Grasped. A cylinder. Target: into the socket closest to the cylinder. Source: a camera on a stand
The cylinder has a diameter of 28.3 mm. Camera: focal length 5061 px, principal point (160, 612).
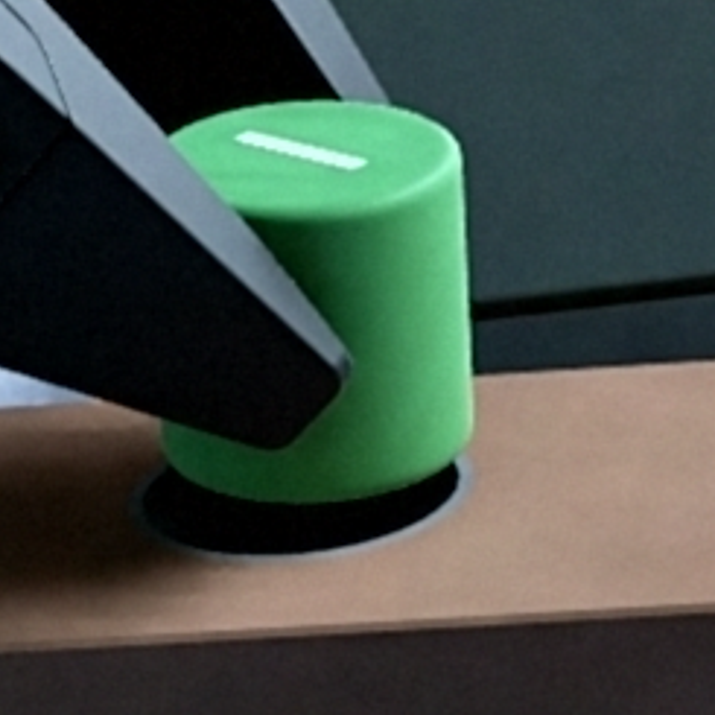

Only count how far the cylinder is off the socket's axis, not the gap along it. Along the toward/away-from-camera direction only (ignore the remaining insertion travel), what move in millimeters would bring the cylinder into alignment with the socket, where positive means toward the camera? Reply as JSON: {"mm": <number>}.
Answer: {"mm": 2.3}

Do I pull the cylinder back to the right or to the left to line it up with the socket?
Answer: left

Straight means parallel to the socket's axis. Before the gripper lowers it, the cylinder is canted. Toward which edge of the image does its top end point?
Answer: Right

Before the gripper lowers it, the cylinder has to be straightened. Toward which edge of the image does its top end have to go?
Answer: Left
